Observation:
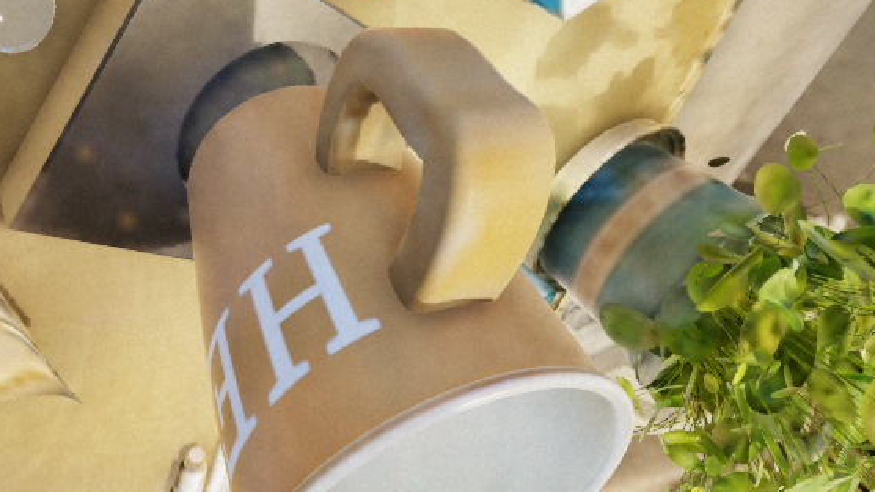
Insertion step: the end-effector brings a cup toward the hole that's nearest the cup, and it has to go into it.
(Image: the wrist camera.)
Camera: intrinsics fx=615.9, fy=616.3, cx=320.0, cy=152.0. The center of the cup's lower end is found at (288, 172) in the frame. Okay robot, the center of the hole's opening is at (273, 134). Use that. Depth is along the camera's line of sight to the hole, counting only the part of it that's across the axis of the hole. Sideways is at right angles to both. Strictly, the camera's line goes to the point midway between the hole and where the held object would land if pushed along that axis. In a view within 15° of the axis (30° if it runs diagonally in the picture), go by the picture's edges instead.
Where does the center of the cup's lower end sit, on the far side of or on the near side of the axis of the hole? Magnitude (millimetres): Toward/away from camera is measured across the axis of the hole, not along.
3.0 mm to the far side

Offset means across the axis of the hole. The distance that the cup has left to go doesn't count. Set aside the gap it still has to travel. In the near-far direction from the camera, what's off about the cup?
It's too far from the camera.

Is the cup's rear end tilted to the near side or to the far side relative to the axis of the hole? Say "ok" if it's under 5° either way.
near side

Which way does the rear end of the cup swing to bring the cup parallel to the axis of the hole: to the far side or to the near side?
far side

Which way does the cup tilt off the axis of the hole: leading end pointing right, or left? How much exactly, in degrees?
9° right

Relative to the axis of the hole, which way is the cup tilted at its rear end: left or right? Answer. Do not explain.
left

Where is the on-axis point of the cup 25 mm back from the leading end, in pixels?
(308, 215)

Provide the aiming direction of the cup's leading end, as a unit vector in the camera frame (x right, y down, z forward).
[-0.32, -0.55, 0.77]

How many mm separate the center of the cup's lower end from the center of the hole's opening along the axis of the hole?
17.9 mm

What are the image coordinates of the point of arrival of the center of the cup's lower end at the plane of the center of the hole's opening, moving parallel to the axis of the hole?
(267, 147)

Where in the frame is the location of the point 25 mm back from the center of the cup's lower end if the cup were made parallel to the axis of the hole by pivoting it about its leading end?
(322, 213)
